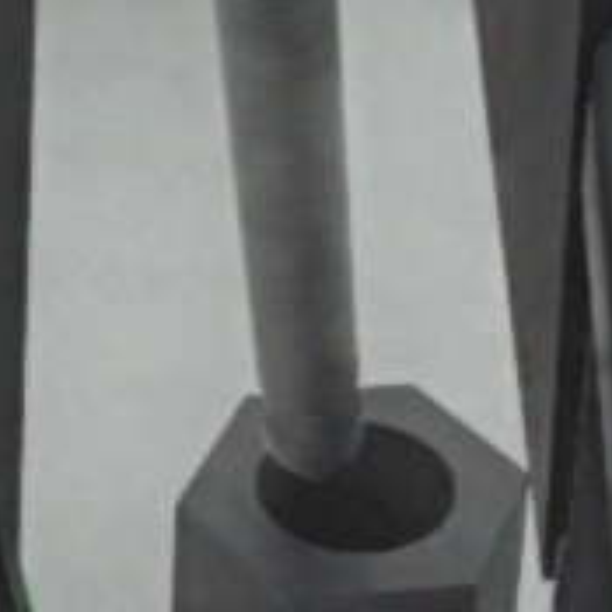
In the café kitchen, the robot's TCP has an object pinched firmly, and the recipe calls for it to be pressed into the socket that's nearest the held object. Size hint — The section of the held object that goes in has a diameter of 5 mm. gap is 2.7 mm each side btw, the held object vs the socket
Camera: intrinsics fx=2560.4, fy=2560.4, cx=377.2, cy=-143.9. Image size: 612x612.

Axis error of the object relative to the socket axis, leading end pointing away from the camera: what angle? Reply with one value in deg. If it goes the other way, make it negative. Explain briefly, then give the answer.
If it were straight, the object would be seen about 51° from end-on
It's seen about 27° from end-on
Its tail end leans 51 - 27 = 24° toward the camera, so its leading end points away from the camera
Answer: 24

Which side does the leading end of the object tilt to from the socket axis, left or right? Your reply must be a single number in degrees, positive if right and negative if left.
4

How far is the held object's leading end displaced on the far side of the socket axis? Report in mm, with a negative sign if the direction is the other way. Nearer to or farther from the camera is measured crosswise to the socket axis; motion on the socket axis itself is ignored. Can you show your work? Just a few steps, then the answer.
Leading end at (316, 461), socket at (355, 484)
Gap along the axis ≈ 1.9 mm
Pushed straight in, it lands at (314, 491)
Its miss has a component of 9.6 px toward the camera
Scale that way ≈ 12.76 px/mm
Offset = 9.6 / 12.76 = 0.8 mm
Answer: -0.8
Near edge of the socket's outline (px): (351, 553)
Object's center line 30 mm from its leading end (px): (286, 127)
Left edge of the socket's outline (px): (255, 478)
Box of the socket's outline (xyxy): [255, 420, 455, 553]
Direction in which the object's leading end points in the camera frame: [0.02, 0.65, 0.76]
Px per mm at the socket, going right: 19.3
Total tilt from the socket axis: 24°
